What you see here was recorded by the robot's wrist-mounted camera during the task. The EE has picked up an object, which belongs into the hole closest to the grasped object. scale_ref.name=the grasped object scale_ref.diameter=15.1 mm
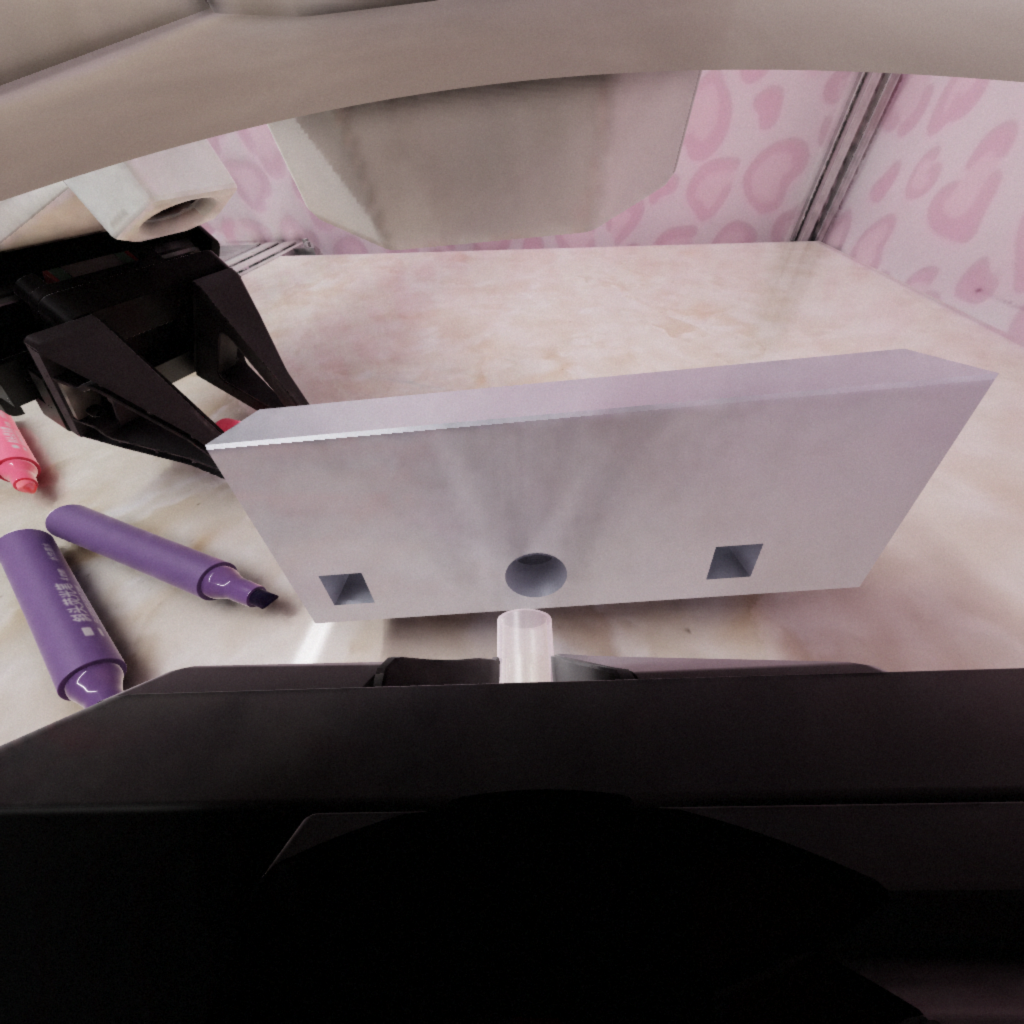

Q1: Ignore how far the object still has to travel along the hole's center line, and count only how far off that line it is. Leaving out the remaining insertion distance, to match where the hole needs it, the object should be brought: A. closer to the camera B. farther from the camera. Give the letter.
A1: A
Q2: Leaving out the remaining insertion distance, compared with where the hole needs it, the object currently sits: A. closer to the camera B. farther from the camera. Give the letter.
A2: B
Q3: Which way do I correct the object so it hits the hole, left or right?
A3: right
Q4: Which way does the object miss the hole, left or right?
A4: left
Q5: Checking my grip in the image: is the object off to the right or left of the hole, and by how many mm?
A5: Left, 4.0 mm
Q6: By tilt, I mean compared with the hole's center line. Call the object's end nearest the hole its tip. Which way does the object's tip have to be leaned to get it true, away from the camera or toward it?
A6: Away
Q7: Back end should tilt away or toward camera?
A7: toward
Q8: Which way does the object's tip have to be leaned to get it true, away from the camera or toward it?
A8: Away
